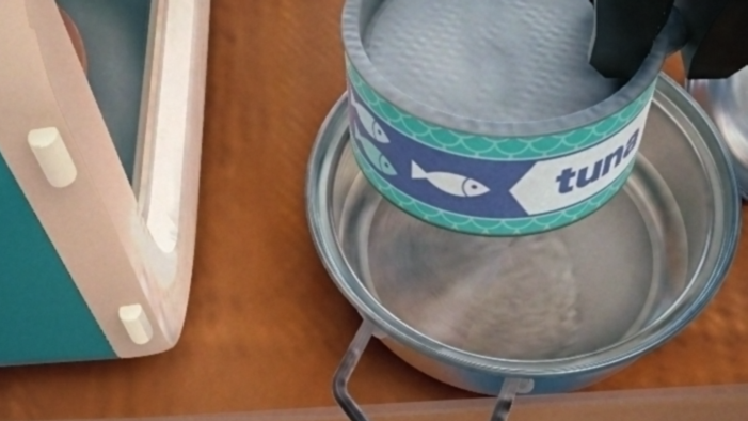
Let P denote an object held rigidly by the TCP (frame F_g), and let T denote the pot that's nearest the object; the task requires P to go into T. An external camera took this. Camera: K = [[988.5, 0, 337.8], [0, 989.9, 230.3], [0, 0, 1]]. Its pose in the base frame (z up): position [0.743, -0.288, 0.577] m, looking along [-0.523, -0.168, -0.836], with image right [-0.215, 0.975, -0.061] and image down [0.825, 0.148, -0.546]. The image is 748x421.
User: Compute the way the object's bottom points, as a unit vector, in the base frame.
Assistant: [0.10, 0.01, -1.00]
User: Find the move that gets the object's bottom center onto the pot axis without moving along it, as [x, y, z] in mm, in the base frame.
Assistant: [3.2, 7.7, 0.0]
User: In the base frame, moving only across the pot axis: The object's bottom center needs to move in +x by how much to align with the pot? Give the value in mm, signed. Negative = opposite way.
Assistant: 3.2
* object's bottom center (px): x=491, y=129
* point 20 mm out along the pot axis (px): x=526, y=125
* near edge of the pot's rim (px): x=495, y=366
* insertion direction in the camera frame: [0.06, 0.55, 0.84]
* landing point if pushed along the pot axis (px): x=487, y=164
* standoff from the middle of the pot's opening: 13.4 mm
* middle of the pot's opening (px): x=518, y=179
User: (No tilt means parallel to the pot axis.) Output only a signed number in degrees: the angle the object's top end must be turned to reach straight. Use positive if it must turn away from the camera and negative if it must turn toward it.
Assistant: -6
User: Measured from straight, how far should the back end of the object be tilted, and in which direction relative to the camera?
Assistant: 6°, toward the camera
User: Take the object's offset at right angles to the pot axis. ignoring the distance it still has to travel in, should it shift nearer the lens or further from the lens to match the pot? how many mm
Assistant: nearer the lens, 3.4 mm
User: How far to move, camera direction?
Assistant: 3.4 mm toward the camera.
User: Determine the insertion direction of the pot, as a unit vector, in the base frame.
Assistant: [0.00, 0.00, -1.00]
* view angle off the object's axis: 45°
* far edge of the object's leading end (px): x=505, y=35
